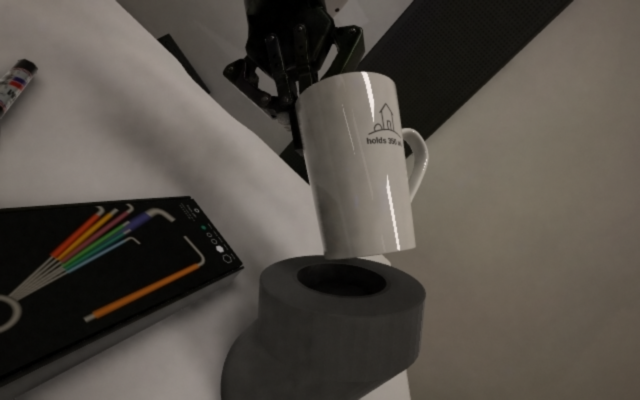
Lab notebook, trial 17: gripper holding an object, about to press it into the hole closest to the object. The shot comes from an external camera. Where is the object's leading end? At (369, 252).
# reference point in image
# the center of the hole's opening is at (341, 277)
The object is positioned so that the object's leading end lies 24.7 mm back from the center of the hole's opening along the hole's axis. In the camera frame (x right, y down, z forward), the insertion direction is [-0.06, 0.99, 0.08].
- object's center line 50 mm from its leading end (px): (359, 190)
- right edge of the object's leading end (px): (415, 246)
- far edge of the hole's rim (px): (343, 264)
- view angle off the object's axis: 87 degrees
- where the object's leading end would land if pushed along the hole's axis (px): (366, 283)
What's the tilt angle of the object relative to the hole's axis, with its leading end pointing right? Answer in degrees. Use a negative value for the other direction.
13
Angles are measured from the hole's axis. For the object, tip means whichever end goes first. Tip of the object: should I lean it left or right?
Left.
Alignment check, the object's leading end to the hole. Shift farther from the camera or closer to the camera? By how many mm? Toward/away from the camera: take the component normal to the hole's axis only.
Hard to tell from this view: probably between 4.0 mm farther and 15.0 mm farther. A closer look or another angle would help.
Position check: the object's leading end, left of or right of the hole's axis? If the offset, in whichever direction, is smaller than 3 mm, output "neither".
right
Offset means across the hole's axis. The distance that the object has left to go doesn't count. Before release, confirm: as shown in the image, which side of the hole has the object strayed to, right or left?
Right
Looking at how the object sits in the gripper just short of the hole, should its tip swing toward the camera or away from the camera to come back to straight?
Its tip should swing 12° away from the camera.
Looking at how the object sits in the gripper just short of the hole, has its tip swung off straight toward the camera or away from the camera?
Its tip has swung 12° toward the camera.
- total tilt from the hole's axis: 17 degrees
